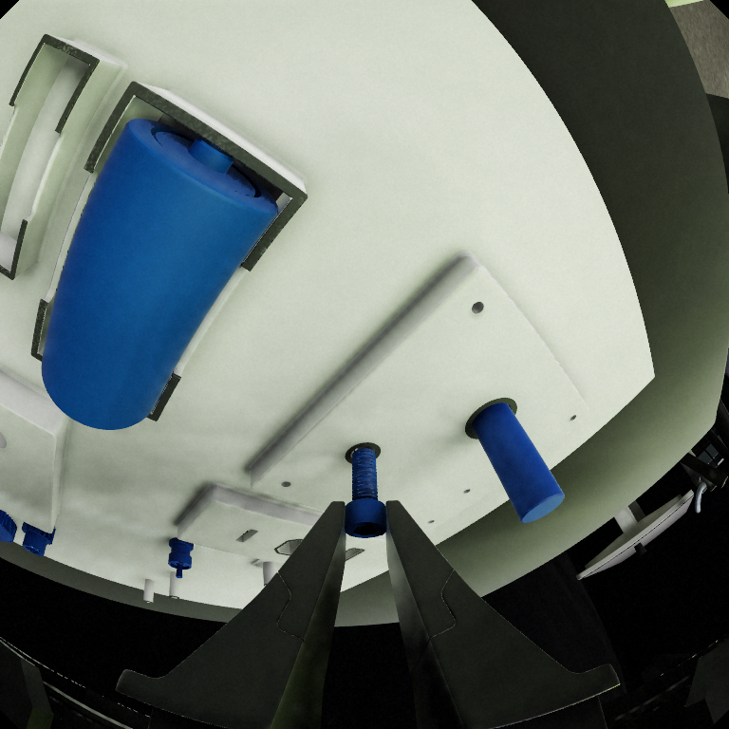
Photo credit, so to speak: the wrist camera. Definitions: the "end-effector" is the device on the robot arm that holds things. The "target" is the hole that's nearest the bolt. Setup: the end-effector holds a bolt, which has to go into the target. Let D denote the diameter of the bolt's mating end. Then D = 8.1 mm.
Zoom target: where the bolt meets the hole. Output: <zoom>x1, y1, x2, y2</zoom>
<zoom>320, 410, 450, 540</zoom>
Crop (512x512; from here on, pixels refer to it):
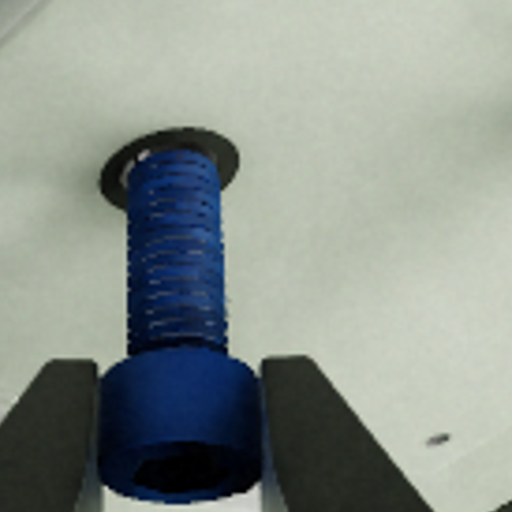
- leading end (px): (173, 177)
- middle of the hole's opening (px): (170, 173)
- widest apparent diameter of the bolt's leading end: 93 px
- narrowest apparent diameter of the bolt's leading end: 54 px
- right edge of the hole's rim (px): (218, 161)
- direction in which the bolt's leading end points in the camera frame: [-0.02, -0.63, 0.78]
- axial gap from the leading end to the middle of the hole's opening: 0.002 m
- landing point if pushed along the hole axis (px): (169, 161)
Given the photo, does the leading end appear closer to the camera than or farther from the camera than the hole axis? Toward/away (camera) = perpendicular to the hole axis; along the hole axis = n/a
closer
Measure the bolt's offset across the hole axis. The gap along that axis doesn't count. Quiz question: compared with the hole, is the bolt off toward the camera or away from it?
Toward it
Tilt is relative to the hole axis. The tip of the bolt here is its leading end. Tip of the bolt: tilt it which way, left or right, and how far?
10° to the left
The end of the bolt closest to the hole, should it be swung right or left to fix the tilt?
It should be swung left.
